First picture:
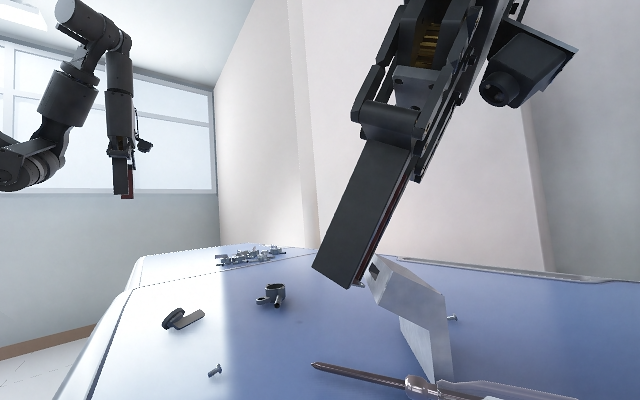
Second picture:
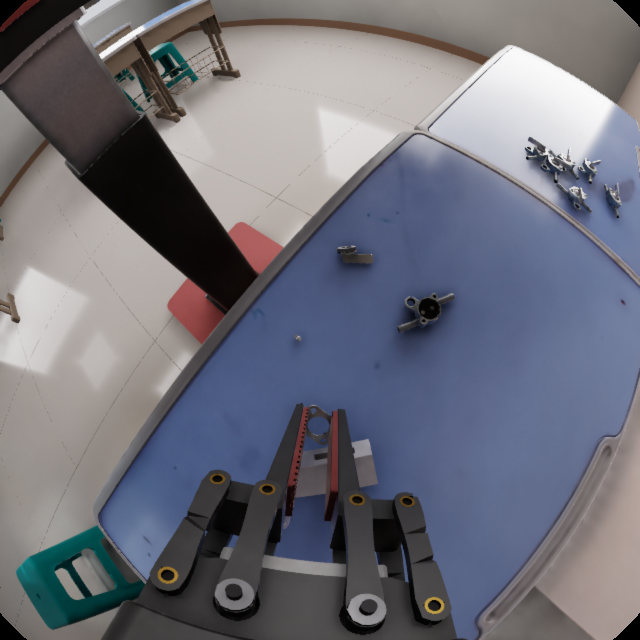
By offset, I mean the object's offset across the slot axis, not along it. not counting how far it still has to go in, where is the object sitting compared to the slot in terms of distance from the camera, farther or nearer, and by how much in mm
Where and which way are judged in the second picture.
farther, 10.2 mm
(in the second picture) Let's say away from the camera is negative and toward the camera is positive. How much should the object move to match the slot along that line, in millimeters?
+10.2 mm
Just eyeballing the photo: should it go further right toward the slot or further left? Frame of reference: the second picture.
It should go further right.
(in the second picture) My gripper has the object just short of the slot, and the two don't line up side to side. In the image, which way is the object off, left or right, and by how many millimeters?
Left, 4.0 mm
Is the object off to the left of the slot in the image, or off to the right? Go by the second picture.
It's off to the left.
